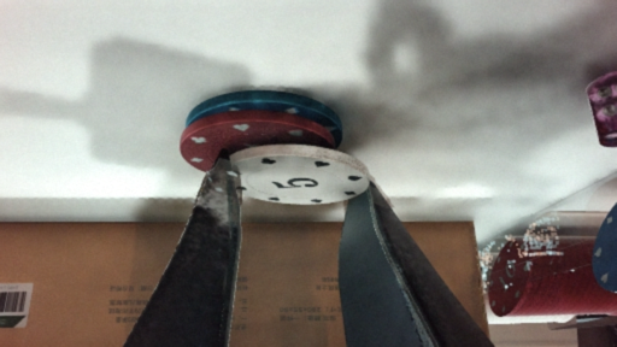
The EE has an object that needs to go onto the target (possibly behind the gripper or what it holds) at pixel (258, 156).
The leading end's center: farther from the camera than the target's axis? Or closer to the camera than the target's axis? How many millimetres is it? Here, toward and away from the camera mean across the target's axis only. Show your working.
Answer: Leading end at x=295, y=173, target at x=258, y=156
Gap along the axis ≈ 2.0 mm
Pushed straight on, it lands at x=295, y=165
Its miss has a component of 9.2 px farther from the camera
Scale that way ≈ 1.46 px/mm
Offset = 9.2 / 1.46 = 6.3 mm
=> farther, 6.3 mm

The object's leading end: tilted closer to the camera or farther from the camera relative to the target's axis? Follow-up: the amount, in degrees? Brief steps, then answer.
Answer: If it were straight, the object would be seen about 69° from end-on
It's seen about 70° from end-on
Its rear end leans 70 - 69 = 1° farther from the camera, so its leading end points closer to the camera
=> closer, 1°

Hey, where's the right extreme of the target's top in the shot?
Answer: x=335, y=157

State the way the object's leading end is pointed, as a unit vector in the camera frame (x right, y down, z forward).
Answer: [0.04, -0.94, 0.34]

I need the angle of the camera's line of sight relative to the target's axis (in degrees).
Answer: 67°

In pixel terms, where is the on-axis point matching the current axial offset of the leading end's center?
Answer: x=258, y=163
